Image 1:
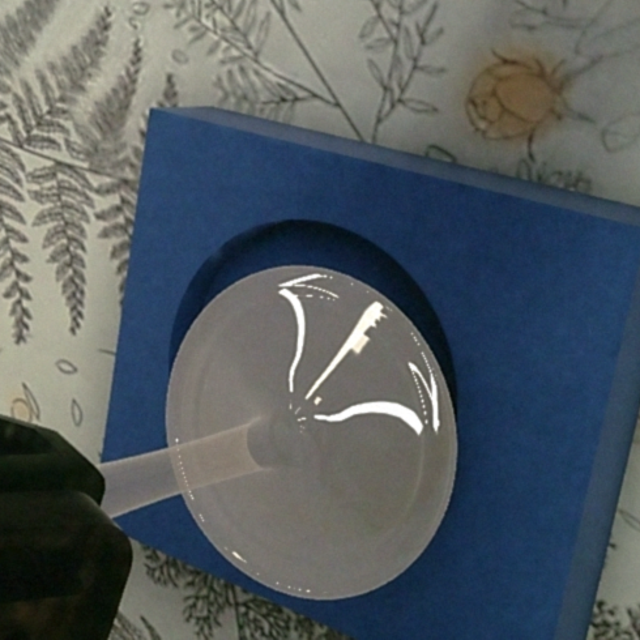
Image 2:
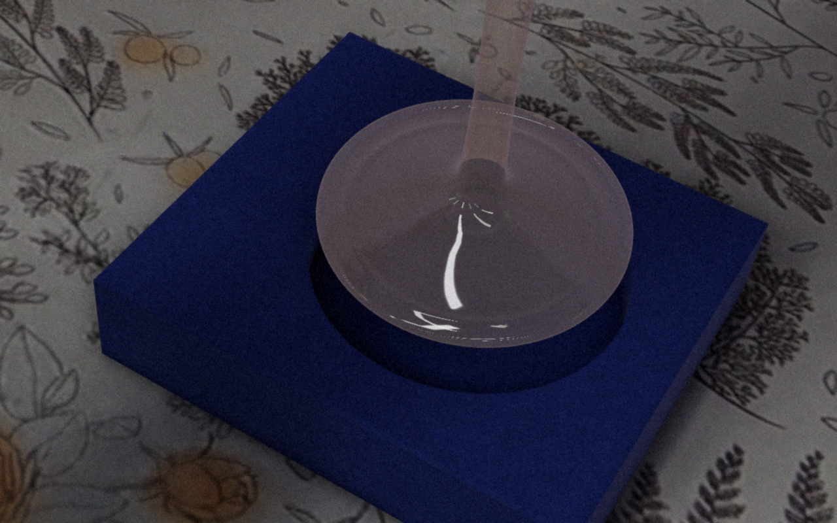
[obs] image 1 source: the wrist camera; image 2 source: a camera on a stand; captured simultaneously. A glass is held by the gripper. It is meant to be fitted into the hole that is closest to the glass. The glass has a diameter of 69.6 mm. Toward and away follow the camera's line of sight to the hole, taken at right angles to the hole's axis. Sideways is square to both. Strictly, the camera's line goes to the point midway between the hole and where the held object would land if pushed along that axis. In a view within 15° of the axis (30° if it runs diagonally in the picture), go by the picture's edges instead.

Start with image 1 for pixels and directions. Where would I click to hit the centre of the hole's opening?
[303, 385]
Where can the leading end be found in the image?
[305, 431]
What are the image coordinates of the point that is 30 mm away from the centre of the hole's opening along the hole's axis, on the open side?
[225, 413]
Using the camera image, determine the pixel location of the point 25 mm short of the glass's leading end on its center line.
[240, 450]
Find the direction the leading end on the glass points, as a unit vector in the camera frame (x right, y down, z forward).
[0.55, -0.05, 0.83]
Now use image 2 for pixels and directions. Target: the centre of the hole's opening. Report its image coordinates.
[471, 262]
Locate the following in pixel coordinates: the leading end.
[474, 220]
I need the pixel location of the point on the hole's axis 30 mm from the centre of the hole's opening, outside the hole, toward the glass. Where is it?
[488, 164]
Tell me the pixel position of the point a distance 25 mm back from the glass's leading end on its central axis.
[486, 143]
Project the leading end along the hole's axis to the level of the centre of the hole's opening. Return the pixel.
[472, 231]
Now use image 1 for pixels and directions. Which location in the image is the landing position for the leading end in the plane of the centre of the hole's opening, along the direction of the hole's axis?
[314, 428]
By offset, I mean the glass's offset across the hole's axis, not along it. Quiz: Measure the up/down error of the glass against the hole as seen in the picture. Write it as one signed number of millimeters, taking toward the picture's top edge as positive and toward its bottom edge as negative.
-9 mm
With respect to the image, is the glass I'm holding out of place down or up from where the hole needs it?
down
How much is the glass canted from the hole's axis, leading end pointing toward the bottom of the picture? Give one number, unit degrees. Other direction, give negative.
3
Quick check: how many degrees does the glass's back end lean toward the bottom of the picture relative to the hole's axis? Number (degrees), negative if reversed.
-3
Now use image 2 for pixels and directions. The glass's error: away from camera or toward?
Away from the camera.
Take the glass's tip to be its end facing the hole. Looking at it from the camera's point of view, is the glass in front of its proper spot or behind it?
behind
